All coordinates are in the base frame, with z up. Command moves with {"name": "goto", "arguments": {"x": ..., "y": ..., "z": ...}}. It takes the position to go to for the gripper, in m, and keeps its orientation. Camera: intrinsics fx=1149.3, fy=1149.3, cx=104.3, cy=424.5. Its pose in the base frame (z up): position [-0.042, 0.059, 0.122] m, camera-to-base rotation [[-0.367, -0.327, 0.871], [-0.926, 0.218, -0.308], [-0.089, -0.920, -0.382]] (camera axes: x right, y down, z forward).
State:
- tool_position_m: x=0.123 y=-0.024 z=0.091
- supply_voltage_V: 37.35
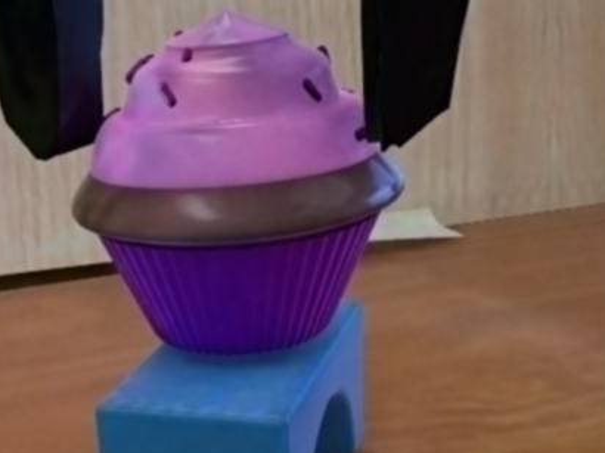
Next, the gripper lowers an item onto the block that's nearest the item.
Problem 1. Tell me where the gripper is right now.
x=0.123 y=-0.024 z=0.091

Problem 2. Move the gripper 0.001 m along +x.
{"name": "goto", "arguments": {"x": 0.124, "y": -0.024, "z": 0.091}}

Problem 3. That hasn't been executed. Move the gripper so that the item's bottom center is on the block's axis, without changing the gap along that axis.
{"name": "goto", "arguments": {"x": 0.120, "y": -0.022, "z": 0.091}}
